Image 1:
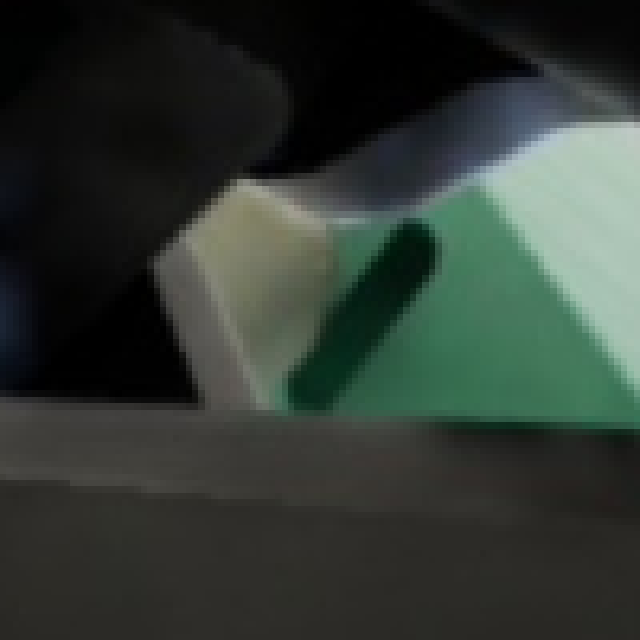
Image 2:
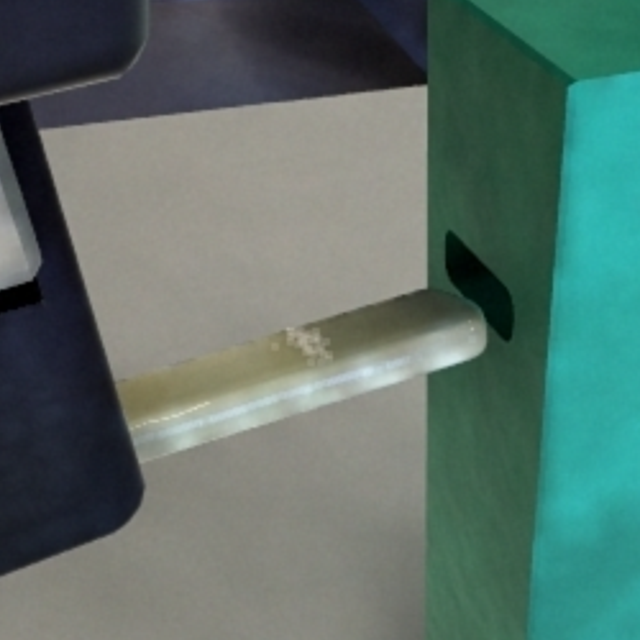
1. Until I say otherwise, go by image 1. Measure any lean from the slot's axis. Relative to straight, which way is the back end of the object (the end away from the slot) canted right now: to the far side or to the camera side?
Far side

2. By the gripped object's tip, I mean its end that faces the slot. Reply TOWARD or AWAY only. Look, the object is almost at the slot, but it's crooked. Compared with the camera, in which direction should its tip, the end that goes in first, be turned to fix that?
AWAY

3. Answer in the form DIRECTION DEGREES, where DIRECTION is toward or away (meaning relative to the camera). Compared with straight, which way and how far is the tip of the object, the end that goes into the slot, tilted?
toward 4

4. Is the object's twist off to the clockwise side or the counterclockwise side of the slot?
counterclockwise

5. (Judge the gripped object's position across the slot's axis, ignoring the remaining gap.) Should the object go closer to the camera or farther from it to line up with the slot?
Closer

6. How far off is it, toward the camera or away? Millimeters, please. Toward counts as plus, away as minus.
-2 mm

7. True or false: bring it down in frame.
False
